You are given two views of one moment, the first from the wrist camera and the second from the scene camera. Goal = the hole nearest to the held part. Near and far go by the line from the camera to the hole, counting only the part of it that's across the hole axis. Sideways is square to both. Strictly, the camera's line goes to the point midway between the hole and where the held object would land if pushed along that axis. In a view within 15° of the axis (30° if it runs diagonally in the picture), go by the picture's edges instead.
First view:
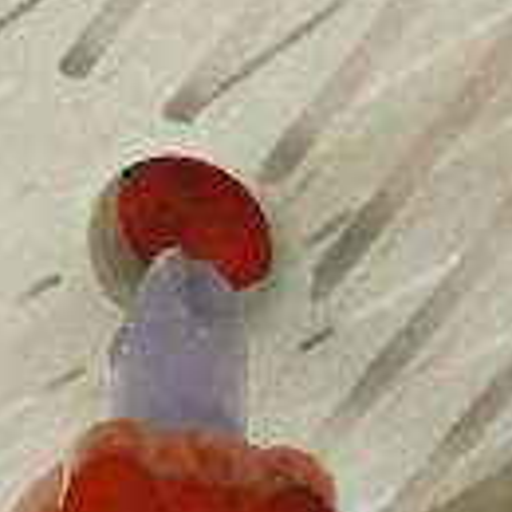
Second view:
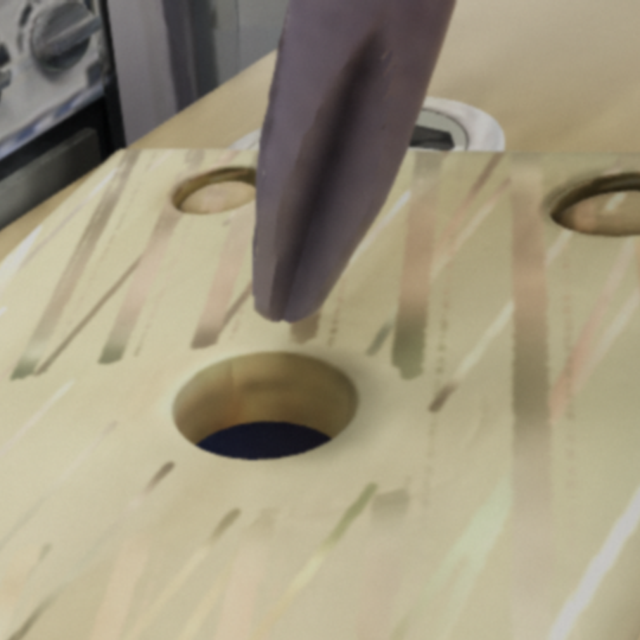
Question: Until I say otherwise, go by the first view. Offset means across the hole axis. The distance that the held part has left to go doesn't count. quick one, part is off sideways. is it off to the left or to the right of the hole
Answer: to the right
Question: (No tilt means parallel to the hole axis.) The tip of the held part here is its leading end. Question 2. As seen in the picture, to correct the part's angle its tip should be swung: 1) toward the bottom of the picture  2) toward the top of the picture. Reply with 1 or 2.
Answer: 1
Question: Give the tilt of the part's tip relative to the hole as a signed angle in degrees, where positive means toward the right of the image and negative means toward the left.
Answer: -13°
